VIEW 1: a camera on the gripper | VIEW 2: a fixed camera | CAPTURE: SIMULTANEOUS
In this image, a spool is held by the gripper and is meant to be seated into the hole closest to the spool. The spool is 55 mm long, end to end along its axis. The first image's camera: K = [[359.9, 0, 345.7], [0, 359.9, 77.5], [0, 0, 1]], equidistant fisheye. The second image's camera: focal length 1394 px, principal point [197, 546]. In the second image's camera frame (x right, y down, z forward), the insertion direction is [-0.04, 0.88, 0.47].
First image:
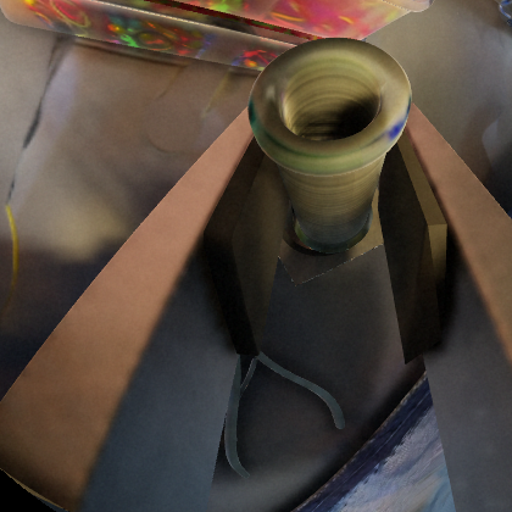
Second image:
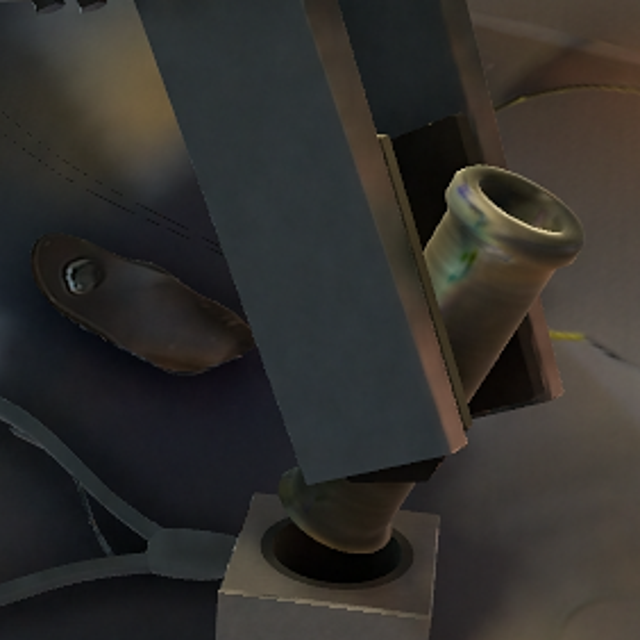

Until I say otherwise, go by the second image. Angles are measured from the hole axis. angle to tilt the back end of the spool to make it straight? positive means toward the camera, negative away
-8°
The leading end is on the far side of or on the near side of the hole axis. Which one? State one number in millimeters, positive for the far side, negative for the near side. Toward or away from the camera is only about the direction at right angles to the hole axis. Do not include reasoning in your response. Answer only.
-2.7
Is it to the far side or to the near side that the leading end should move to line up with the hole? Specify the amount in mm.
Far side, 2.7 mm
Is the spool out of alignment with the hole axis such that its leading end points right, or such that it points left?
Left
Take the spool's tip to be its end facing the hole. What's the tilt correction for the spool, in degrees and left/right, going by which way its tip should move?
20° right
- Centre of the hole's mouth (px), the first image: [321, 214]
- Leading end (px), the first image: [332, 216]
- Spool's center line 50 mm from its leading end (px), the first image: [320, 126]
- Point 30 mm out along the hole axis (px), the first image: [322, 234]
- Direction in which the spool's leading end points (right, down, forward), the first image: [0.00, 0.58, 0.82]
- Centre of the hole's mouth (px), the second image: [336, 548]
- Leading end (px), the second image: [335, 508]
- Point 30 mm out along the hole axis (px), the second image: [355, 367]
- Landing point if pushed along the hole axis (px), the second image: [330, 556]
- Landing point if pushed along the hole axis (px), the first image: [331, 212]
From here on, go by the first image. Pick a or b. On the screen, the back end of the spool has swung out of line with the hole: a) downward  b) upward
b
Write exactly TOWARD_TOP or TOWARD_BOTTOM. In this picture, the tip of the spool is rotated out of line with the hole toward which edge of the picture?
TOWARD_BOTTOM
